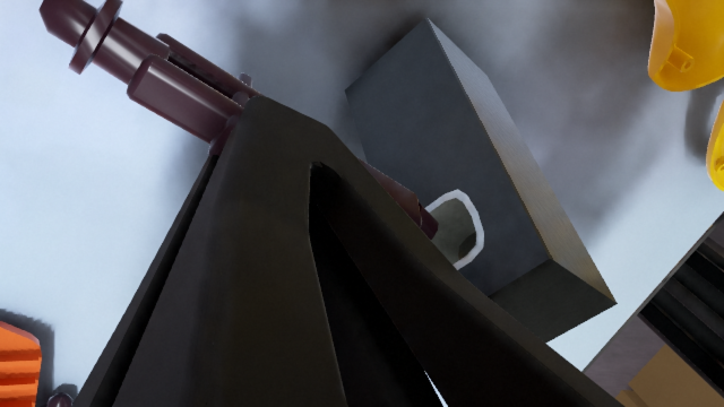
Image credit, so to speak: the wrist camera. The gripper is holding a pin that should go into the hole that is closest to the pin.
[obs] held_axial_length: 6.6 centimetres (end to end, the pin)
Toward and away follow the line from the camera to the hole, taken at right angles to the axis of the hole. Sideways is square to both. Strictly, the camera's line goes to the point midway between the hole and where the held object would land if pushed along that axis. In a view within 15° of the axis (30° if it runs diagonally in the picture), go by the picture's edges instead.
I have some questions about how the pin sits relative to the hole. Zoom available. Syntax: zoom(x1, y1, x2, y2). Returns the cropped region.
zoom(360, 150, 520, 310)
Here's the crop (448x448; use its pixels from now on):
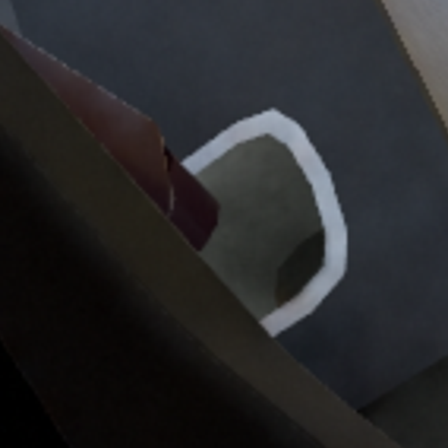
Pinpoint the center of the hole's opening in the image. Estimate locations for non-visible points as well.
(241, 233)
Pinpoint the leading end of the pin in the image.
(188, 231)
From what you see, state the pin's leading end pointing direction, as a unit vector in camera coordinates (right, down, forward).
[0.77, 0.46, 0.44]
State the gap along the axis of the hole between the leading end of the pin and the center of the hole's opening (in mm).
7.3
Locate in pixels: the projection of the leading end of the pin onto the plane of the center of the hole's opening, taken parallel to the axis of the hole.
(254, 269)
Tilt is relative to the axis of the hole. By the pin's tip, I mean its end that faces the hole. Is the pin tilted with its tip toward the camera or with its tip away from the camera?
It's tilted 15° with its tip toward the camera.
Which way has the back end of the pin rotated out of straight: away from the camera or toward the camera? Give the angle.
Away from the camera, 15°
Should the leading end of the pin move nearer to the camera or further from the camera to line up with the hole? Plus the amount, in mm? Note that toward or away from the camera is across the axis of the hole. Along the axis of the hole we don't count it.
2.4 mm further
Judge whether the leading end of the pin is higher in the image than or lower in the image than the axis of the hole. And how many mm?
1.6 mm lower
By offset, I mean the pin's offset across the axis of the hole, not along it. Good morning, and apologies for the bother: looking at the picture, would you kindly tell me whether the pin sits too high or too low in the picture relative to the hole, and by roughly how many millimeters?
Too low, by 1.6 mm
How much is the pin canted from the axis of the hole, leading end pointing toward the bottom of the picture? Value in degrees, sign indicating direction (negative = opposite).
+1
